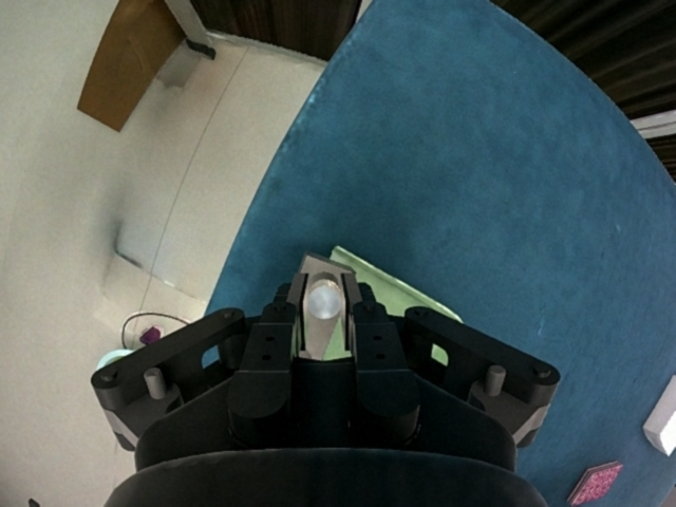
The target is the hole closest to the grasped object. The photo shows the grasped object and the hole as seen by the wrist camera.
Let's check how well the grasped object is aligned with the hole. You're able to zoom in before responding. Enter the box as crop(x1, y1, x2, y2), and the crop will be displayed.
crop(260, 230, 370, 340)
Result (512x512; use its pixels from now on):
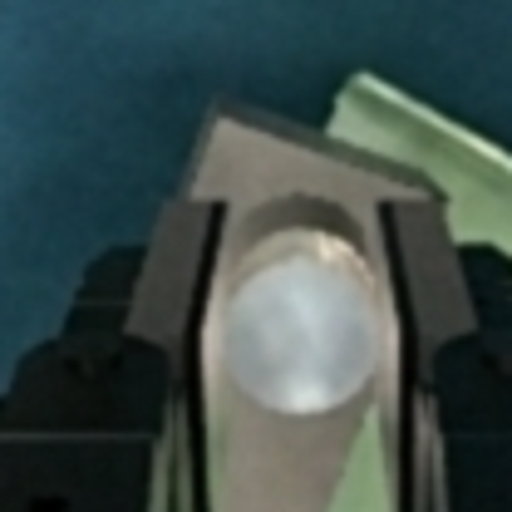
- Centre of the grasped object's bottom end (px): (299, 300)
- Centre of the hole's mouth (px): (298, 269)
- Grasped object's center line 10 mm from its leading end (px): (300, 322)
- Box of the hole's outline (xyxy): [220, 193, 375, 344]
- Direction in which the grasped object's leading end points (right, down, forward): [-0.04, -0.10, 0.99]
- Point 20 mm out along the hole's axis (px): (309, 306)
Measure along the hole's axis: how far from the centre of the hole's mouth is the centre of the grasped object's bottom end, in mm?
Can't tell exactly when looking along the axis: probably 22 to 42 mm. A side view would settle it.
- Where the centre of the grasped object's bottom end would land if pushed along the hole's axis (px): (285, 247)
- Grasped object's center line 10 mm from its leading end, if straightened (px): (306, 322)
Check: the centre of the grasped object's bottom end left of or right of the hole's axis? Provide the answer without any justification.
Left
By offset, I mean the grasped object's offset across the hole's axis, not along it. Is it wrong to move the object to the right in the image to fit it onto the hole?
No
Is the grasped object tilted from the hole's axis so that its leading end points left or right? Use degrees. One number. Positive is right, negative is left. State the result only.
3.4
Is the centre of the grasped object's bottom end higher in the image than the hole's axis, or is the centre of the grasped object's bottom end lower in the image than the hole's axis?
Higher
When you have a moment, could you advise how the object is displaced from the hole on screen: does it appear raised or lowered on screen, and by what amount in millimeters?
Raised, 2.9 mm
